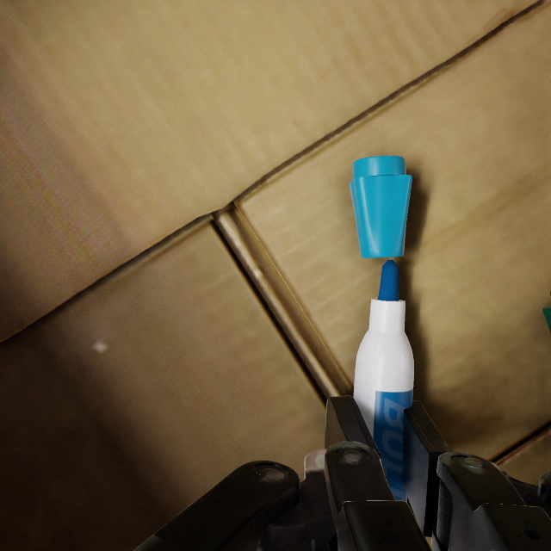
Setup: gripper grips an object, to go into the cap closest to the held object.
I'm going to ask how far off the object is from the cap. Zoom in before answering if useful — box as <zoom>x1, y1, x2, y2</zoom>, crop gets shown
<zoom>310, 250, 450, 390</zoom>
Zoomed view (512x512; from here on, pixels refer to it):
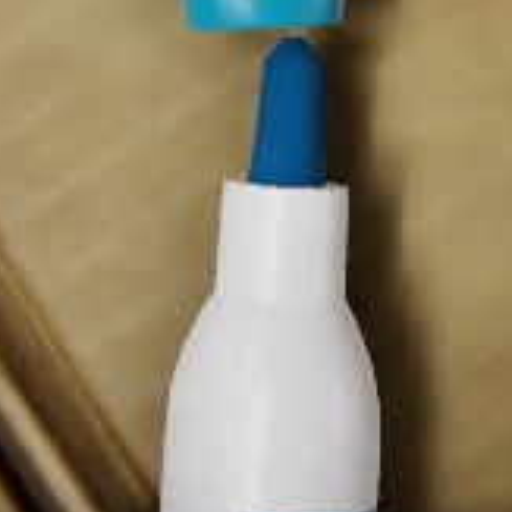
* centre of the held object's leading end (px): [293, 37]
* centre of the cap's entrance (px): [263, 27]
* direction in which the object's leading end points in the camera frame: [0.05, -1.00, -0.05]
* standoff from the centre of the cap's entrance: 0.9 mm
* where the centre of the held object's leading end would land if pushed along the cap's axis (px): [293, 25]
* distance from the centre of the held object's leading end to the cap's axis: 2.8 mm
